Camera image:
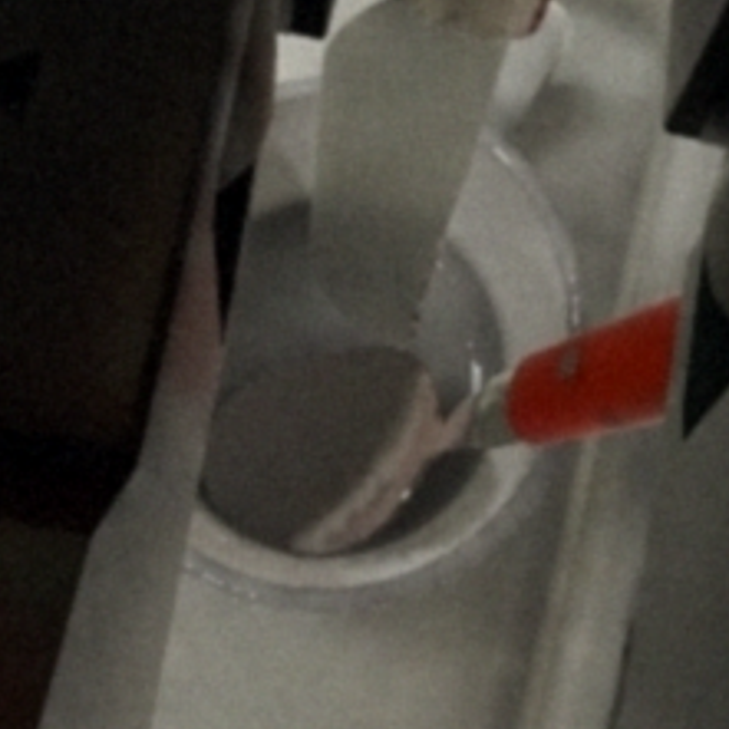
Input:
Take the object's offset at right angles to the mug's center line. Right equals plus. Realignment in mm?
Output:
-6 mm
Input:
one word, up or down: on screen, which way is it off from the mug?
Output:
down
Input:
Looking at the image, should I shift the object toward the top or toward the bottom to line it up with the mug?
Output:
Shift it toward the top of the image.
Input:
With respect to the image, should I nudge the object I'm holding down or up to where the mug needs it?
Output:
up
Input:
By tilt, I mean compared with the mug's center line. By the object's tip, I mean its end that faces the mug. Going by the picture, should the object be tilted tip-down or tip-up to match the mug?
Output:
tip-up
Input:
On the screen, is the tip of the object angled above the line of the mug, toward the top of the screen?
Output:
No
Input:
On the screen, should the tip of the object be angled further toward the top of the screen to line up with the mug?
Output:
Yes
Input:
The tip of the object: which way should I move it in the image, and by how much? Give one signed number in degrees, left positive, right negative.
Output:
-2°
